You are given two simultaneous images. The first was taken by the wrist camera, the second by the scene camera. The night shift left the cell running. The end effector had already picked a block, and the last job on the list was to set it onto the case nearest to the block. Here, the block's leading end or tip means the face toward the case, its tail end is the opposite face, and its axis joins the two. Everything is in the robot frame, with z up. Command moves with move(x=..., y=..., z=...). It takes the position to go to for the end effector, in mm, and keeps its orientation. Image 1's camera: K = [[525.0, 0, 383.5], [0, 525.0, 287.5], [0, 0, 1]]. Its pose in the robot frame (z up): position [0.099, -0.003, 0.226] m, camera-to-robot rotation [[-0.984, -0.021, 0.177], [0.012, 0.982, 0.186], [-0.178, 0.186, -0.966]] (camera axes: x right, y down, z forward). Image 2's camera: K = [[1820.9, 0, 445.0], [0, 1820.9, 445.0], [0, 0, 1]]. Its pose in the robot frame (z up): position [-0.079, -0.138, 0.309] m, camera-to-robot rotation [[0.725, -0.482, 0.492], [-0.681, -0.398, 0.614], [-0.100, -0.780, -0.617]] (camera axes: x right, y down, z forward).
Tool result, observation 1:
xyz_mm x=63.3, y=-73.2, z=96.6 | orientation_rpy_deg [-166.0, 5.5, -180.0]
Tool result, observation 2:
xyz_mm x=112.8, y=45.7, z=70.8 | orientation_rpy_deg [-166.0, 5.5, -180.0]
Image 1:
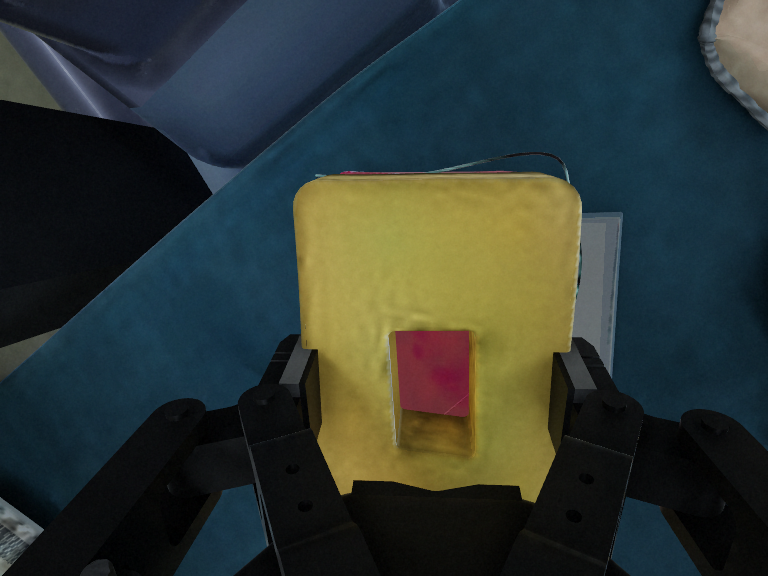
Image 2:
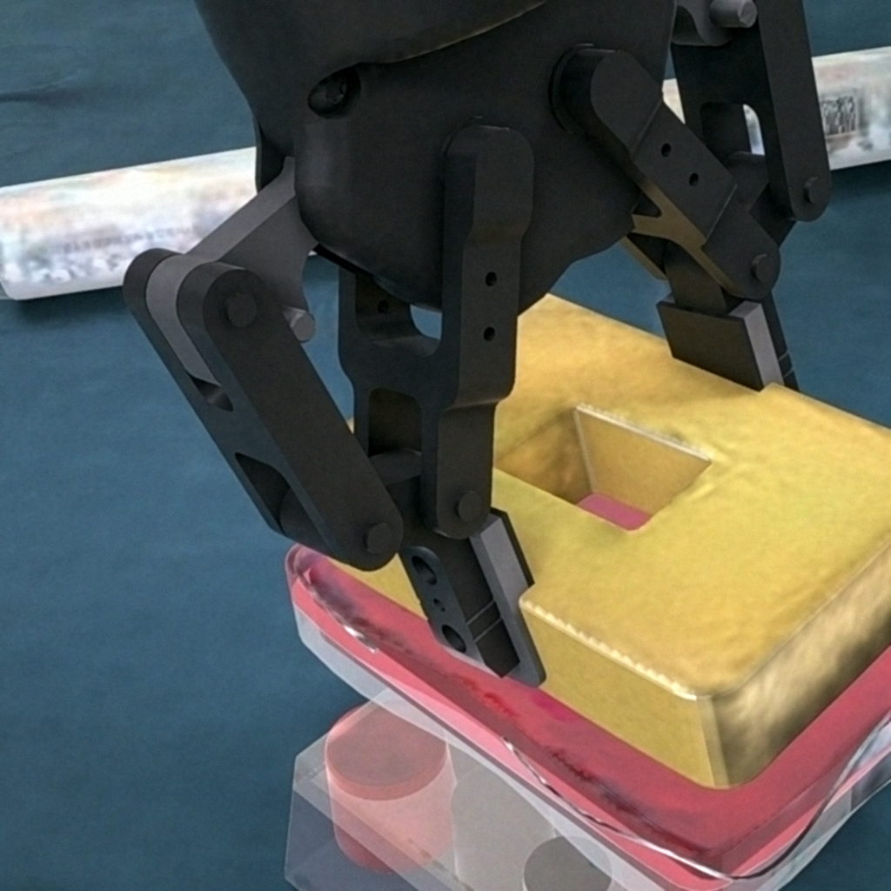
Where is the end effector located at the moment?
x=112.8, y=45.7, z=70.8
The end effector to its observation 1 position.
move(x=63.3, y=-73.2, z=96.6)
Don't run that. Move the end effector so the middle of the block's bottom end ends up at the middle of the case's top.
move(x=112.5, y=51.1, z=60.2)
